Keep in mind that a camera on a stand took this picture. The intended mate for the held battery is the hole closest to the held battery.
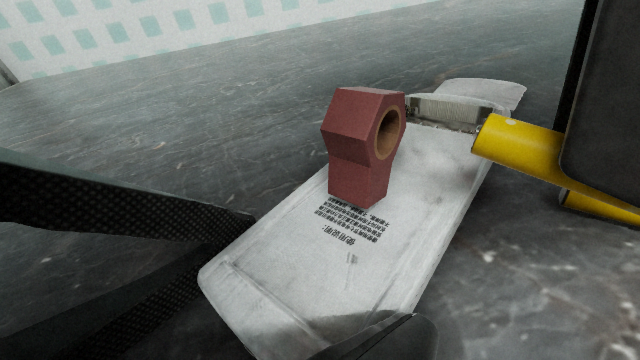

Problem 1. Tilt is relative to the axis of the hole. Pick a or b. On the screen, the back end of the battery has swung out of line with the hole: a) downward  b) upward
a

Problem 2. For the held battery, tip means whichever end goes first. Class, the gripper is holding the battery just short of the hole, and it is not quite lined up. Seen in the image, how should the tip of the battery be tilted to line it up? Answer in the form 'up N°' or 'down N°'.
down 8°

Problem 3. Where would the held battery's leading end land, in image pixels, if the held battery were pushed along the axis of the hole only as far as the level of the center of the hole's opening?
(392, 116)

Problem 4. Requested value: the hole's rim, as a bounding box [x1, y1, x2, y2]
[376, 109, 399, 155]

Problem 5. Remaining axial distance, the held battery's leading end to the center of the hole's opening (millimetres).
21.4 mm

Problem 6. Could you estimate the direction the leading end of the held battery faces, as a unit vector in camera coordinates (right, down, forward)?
[-0.77, -0.43, 0.48]

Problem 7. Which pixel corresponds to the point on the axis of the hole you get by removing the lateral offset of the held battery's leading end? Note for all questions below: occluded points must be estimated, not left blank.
(468, 151)

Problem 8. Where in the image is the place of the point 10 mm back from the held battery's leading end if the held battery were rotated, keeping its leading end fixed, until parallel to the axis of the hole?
(525, 141)

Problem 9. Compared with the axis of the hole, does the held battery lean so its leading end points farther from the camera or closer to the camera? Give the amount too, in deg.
4° closer

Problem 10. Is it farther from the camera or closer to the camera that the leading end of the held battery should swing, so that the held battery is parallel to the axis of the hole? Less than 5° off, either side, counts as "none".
none

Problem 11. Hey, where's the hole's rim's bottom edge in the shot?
(382, 155)

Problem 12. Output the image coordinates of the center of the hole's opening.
(388, 133)

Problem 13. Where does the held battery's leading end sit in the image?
(475, 131)
